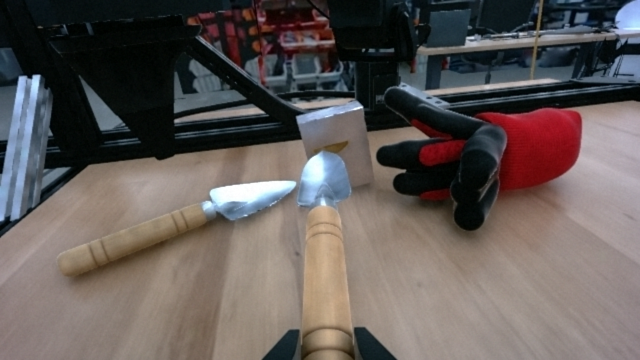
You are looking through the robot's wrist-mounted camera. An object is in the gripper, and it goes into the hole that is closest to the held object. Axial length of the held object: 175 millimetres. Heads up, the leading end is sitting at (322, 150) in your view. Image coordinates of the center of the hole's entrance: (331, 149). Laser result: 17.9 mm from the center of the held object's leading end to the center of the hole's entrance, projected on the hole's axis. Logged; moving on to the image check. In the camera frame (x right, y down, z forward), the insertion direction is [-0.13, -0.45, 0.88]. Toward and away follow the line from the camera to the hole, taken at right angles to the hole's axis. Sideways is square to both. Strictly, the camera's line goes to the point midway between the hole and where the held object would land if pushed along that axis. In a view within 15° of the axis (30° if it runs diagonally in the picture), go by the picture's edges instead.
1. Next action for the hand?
Swing the object's rear end 8° right, pivoting on its leading end. Move the object 0.65 cm right and 0.97 cm to the far side. Then push it straight in.
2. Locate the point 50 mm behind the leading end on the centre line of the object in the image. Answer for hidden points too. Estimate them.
(323, 187)
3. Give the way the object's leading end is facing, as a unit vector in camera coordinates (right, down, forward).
[0.00, -0.51, 0.86]
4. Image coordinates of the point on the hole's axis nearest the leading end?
(335, 158)
